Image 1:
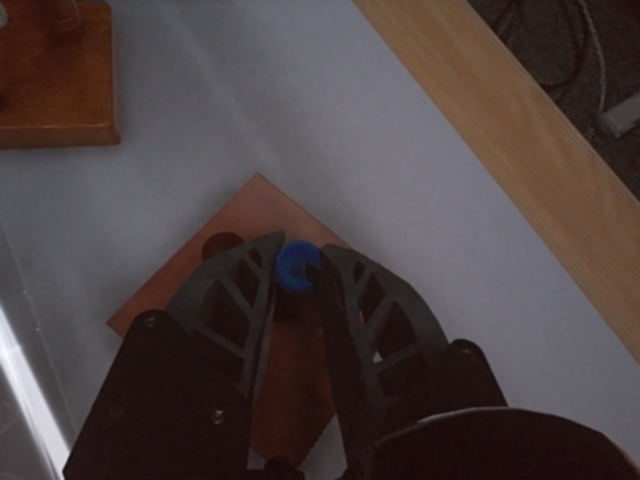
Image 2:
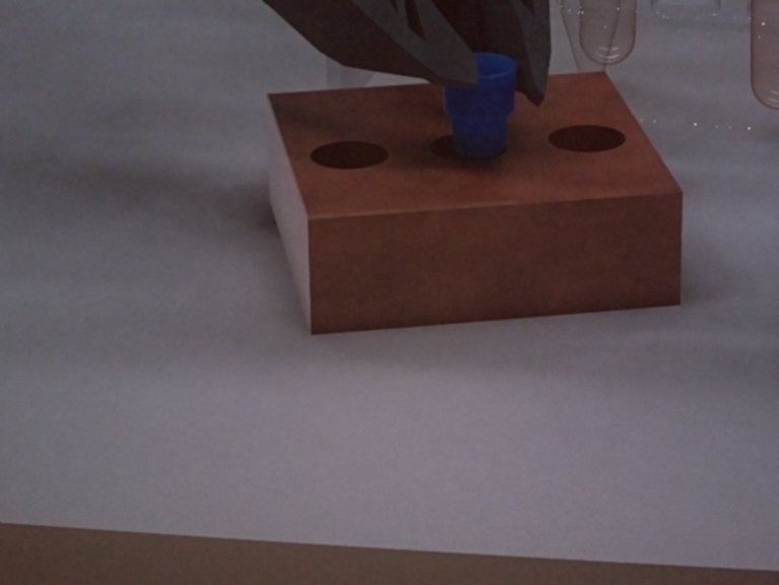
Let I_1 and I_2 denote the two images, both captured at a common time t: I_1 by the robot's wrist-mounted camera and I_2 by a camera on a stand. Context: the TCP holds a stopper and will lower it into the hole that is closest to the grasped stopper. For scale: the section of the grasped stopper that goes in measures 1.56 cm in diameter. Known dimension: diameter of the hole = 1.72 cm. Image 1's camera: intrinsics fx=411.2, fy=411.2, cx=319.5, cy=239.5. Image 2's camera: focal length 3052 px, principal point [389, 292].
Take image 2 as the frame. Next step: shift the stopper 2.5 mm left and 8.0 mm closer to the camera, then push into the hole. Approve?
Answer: Not yet. That move goes the wrong way. Shift the stopper 2.5 mm left and 8.0 mm farther from the camera. Then guide it straight in.
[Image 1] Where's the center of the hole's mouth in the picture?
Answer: [280, 298]
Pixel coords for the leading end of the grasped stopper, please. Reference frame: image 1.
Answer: [293, 278]
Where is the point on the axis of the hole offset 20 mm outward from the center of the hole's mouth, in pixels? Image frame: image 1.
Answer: [286, 286]
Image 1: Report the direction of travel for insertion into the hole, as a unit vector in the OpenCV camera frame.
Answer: [-0.18, 0.32, 0.93]
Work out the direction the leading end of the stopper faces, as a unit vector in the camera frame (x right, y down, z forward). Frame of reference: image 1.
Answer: [-0.19, 0.33, 0.92]
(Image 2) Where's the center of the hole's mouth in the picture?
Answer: [468, 146]
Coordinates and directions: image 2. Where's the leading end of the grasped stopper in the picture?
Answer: [479, 149]
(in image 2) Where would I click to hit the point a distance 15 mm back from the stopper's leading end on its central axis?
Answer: [479, 85]
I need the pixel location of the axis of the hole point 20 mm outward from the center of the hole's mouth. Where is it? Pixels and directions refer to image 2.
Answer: [467, 60]
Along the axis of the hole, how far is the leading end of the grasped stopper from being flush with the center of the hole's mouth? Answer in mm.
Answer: 2.3 mm
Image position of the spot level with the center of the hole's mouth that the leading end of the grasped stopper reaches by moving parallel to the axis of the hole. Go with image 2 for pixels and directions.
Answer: [480, 159]
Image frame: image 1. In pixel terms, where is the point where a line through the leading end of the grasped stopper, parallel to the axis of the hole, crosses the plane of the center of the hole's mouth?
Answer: [292, 280]
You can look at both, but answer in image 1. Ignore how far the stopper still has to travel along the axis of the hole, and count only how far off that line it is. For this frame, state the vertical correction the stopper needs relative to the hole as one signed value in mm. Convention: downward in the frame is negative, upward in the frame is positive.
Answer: -7.2 mm
